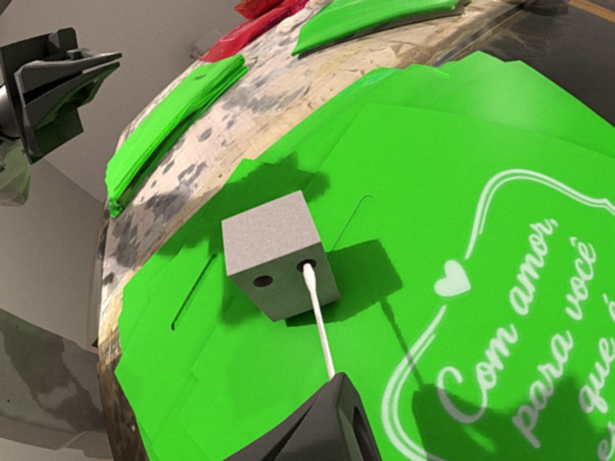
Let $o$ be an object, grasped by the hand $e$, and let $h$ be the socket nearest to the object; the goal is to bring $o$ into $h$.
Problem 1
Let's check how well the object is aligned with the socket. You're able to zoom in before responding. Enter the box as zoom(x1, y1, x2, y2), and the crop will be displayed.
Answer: zoom(250, 230, 350, 330)
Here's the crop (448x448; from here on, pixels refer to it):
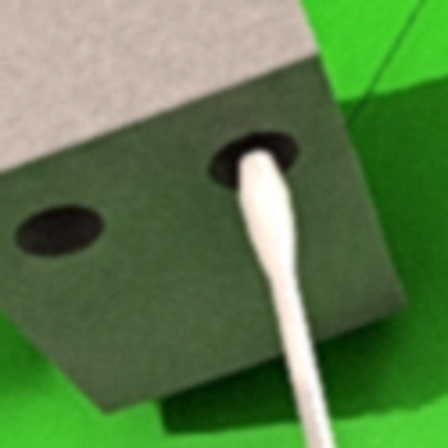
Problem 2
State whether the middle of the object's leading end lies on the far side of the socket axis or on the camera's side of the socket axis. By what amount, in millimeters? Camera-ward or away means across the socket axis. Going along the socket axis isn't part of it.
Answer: Camera's side, 3.9 mm
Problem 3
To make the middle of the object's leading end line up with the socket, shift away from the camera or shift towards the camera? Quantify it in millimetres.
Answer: Away, 3.9 mm
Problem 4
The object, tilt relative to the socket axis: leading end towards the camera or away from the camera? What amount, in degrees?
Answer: Away, 5°
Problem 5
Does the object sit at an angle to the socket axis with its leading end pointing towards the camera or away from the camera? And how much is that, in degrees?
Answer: Away, 5°
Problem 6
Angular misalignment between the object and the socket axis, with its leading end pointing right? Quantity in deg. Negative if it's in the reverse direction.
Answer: +5
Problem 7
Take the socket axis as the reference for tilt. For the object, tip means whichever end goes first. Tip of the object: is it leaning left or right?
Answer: Right.
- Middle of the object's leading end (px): (254, 153)
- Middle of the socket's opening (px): (254, 160)
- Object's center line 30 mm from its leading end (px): (311, 404)
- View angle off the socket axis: 57°
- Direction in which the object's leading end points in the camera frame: [-0.17, -0.69, 0.71]
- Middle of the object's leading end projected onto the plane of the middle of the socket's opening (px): (250, 140)
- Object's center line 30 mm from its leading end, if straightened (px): (340, 407)
